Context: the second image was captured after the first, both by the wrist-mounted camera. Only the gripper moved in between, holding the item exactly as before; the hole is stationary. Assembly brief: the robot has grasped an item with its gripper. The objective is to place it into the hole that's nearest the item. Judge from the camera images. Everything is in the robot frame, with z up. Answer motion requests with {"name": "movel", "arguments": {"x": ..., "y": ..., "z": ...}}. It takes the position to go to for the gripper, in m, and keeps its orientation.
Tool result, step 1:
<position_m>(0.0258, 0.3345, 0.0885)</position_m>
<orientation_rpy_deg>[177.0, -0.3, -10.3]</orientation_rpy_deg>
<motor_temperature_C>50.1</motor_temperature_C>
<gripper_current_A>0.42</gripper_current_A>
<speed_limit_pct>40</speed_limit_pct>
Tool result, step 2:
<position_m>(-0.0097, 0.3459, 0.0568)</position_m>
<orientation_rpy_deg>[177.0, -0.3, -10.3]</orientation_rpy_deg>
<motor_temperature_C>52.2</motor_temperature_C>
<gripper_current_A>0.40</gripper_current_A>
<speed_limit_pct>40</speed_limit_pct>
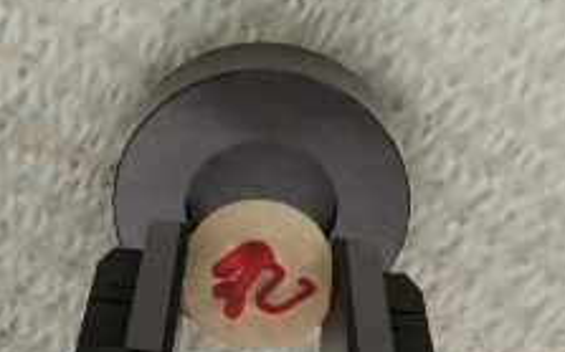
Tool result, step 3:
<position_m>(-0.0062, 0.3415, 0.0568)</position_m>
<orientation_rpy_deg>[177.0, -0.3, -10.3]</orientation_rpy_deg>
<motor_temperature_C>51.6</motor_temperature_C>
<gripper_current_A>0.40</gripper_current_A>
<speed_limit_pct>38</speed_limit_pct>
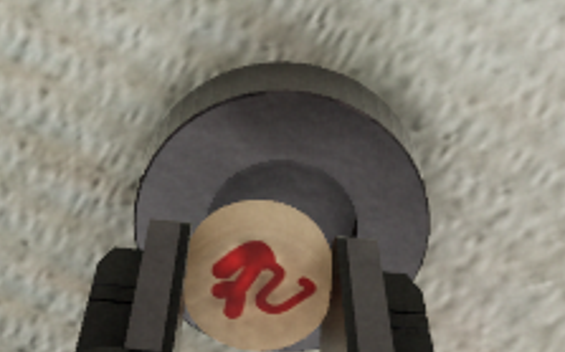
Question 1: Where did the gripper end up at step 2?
(-0.0097, 0.3459, 0.0568)
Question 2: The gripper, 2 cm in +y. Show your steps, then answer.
Now at (-0.0062, 0.3415, 0.0568)
Move by (0.0000, 0.0200, 0.0000)
x: -0.0062 + 0.0000 = -0.0062
y: 0.3415 + 0.0200 = 0.3615
z: 0.0568 + 0.0000 = 0.0568
Answer: {"name": "movel", "arguments": {"x": -0.0062, "y": 0.3615, "z": 0.0568}}
